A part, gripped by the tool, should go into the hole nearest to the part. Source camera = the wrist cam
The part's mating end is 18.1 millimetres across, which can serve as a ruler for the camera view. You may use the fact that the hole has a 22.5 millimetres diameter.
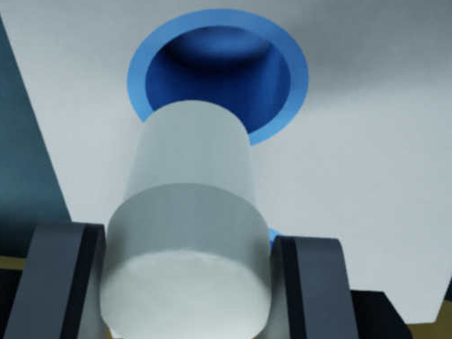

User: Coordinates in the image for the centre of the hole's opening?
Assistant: (217, 87)

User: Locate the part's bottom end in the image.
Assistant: (193, 142)

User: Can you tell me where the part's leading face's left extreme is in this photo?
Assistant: (138, 142)

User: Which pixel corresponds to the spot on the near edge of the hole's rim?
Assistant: (217, 25)

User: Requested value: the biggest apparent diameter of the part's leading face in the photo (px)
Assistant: 112

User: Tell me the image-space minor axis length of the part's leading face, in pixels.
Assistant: 85

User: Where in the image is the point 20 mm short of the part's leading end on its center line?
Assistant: (188, 245)

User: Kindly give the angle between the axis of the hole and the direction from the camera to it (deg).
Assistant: 39

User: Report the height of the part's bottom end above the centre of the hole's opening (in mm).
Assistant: 9

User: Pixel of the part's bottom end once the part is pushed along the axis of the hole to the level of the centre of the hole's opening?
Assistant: (193, 101)

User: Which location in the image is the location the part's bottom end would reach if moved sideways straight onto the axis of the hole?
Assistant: (219, 128)

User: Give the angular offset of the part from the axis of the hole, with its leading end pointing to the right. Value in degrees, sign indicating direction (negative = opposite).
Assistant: 2

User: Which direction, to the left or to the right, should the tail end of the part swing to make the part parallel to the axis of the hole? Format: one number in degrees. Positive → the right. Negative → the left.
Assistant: 2

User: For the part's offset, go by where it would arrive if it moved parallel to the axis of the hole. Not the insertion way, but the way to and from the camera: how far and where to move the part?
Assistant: 3 mm closer to the camera

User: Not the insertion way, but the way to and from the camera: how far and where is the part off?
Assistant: 3 mm too far from the camera

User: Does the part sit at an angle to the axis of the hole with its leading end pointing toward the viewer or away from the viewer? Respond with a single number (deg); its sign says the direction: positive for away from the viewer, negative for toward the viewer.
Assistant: 4

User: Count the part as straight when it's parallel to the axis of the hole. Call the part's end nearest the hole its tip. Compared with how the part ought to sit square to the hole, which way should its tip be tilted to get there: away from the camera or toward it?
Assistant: Toward it
